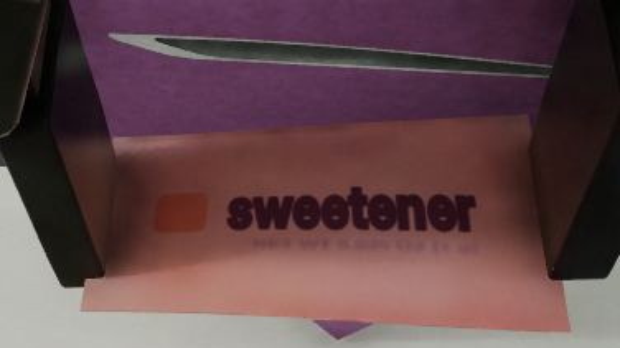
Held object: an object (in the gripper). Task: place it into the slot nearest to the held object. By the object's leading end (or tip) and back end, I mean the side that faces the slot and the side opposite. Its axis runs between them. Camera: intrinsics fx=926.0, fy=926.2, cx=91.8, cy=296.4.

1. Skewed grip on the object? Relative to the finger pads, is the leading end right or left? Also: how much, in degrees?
Right, 0.5°

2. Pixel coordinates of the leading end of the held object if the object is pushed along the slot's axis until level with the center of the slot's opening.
[326, 44]

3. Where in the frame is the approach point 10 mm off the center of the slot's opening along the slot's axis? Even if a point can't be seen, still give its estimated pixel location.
[343, 107]

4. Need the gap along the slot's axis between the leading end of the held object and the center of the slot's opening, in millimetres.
15.0 mm

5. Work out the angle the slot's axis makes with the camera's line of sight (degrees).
50.4°

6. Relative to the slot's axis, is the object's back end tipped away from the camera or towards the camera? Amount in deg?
Towards, 3.7°

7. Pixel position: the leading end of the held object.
[311, 123]

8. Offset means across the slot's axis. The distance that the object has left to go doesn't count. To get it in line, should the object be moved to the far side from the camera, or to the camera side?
To the far side from the camera, 1.9 mm.

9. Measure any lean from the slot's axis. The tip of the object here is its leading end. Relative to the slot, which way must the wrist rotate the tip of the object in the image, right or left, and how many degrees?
Right, 8.7 degrees

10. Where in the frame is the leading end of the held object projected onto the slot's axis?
[339, 134]

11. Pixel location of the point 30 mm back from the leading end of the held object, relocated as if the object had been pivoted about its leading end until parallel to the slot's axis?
[278, 301]

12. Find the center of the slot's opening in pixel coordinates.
[352, 55]

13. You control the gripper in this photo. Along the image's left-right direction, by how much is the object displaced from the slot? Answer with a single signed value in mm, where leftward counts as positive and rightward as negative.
+4.3 mm

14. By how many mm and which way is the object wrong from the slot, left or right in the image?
4.3 mm left
